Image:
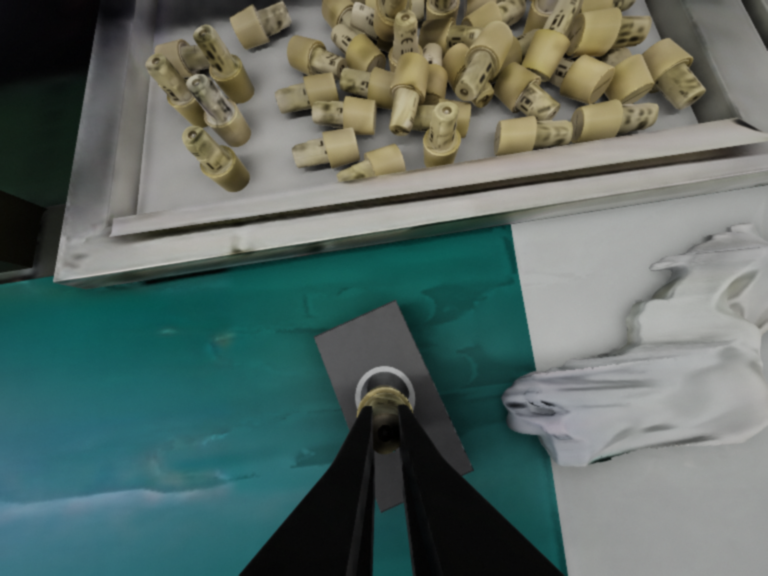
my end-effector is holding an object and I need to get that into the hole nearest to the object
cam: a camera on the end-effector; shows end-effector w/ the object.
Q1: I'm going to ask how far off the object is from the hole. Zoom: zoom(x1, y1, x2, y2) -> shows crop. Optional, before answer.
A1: zoom(320, 350, 450, 480)
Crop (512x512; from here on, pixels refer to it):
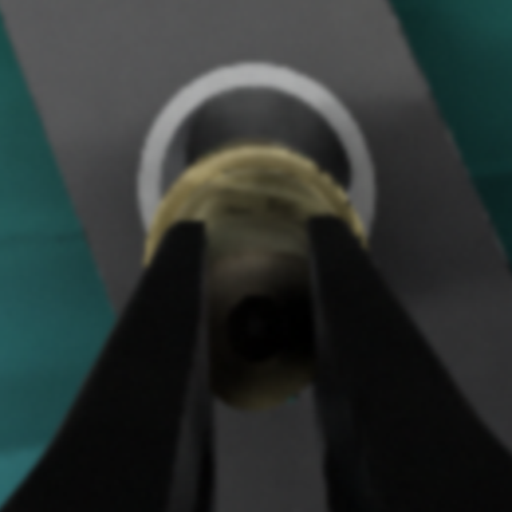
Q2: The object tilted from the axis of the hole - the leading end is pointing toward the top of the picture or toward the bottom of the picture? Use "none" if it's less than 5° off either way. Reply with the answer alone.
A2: none
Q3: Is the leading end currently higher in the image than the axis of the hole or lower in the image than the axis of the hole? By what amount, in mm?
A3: 4.0 mm lower
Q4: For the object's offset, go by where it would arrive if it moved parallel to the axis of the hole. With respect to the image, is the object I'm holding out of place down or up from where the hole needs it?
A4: down
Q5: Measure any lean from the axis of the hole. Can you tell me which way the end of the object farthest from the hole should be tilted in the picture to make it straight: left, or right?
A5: Left
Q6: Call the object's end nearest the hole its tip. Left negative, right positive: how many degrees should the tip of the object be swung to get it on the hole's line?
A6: 5°
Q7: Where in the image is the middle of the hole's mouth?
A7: (255, 187)
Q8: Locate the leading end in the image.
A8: (255, 227)
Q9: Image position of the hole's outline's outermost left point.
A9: (157, 186)
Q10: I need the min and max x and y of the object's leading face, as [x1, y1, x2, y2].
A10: [169, 136, 340, 320]
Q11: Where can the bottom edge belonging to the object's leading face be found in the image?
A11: (255, 321)
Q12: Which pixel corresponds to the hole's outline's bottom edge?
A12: (255, 293)
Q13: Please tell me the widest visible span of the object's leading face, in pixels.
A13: 185
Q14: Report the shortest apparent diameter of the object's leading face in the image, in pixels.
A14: 170
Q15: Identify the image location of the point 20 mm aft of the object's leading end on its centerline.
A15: (257, 267)
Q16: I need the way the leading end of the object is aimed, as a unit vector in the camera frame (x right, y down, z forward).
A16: [-0.01, 0.20, 0.98]
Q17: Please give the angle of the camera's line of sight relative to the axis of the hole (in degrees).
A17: 10
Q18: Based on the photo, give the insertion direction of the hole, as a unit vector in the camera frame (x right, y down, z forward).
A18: [0.08, 0.19, 0.98]
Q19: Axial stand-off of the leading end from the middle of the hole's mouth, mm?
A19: Unclear when looking along the axis: probably 0 to 6 mm. A side view would settle it.
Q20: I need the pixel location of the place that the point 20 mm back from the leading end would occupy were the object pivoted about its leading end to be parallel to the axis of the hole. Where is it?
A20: (239, 269)
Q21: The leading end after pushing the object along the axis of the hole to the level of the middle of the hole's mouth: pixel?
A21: (256, 223)
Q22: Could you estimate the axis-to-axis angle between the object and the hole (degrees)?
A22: 5
